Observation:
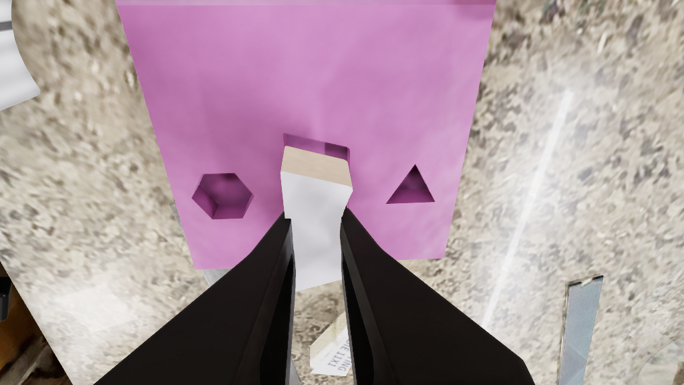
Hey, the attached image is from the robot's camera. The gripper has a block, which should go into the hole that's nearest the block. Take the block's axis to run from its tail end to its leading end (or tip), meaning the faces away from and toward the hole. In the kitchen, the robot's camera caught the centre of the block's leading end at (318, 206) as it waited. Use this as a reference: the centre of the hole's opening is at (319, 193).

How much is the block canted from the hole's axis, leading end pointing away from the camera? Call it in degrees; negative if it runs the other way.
-0.2

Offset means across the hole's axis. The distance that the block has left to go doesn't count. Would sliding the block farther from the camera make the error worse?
No

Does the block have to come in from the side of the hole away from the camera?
No

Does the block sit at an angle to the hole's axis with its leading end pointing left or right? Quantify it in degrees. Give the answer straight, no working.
0.1° left

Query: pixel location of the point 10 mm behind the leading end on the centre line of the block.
(319, 222)

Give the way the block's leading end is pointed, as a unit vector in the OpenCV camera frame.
[-0.07, -0.52, 0.85]

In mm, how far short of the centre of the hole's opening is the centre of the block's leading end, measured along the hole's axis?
12 mm

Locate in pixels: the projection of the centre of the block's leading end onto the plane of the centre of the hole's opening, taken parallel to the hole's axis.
(318, 189)

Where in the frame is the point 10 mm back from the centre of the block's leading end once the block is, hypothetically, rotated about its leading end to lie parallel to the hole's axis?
(319, 222)
